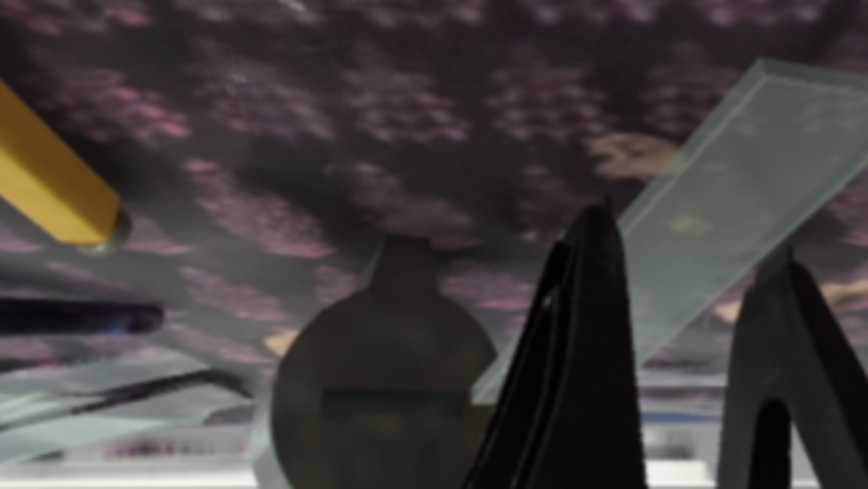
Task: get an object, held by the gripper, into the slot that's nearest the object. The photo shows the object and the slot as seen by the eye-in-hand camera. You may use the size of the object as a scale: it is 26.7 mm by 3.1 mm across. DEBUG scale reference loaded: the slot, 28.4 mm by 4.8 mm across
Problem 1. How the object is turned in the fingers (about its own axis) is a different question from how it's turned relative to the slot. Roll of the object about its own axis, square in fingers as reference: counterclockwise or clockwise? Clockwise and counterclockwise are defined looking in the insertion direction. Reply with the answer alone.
Counterclockwise
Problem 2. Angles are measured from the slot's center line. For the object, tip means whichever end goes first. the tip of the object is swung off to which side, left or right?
left
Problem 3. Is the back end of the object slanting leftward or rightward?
It slants rightward.
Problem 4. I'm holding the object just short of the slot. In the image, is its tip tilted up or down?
Down
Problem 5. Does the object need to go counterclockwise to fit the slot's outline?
No
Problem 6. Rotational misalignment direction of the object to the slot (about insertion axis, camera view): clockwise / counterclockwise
counterclockwise
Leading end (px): [537, 394]
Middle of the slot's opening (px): [394, 402]
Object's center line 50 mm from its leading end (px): [654, 278]
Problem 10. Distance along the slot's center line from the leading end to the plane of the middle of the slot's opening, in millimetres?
Can't tell exactly from nearly end-on: about 14 to 36 mm. A side view would help.
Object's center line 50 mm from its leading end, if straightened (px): [646, 334]
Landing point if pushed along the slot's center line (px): [508, 411]
